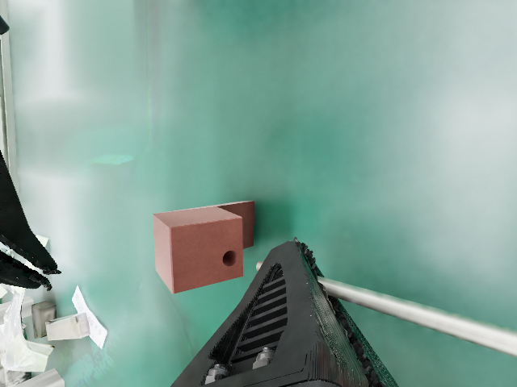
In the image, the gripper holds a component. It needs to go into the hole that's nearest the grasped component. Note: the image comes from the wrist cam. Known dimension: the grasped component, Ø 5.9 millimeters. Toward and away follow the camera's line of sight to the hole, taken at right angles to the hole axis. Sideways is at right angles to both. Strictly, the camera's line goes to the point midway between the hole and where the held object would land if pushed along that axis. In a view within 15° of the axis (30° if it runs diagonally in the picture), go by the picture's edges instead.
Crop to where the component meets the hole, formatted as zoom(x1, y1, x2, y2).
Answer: zoom(210, 210, 310, 310)
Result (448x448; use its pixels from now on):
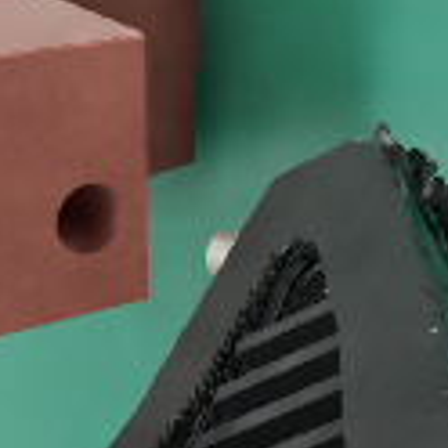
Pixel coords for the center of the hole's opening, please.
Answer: [89, 218]
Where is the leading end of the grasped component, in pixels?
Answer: [225, 254]
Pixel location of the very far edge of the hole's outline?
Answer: [115, 235]
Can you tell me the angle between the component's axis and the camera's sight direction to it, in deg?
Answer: 34°
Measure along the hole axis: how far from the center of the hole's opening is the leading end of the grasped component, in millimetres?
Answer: 13 mm
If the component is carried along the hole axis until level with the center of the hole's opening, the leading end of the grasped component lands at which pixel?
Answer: [169, 219]
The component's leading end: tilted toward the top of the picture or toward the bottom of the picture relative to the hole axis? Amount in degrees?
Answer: Hard to tell from this view: somewhere between 3° down and 35° down. I'd look again from closer, or from another side.
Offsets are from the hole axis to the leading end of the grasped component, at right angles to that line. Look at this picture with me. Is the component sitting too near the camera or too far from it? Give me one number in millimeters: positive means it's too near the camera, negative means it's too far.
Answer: -10 mm
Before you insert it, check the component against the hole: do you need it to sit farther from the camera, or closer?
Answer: Closer
